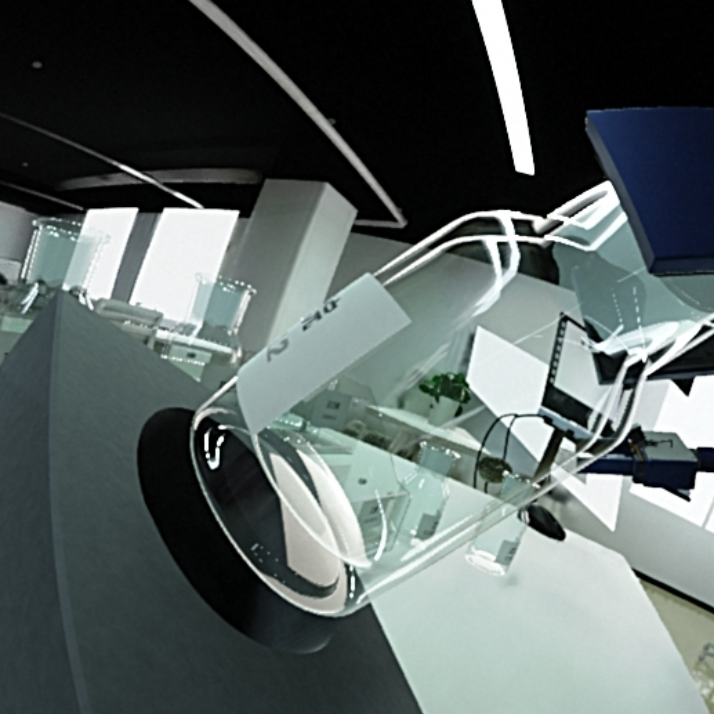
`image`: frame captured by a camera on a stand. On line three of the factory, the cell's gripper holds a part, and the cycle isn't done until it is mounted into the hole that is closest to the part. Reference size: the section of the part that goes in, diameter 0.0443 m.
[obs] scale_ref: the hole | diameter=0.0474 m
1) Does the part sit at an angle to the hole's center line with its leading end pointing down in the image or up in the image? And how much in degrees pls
0°

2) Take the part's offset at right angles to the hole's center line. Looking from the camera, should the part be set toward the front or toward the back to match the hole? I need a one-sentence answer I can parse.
It should be set toward the front.
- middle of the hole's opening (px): (249, 523)
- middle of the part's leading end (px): (276, 508)
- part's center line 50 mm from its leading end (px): (525, 340)
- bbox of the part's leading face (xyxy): [185, 407, 351, 619]
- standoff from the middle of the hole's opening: 3.5 mm
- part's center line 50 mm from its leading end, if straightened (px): (526, 341)
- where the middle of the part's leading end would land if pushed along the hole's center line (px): (261, 518)
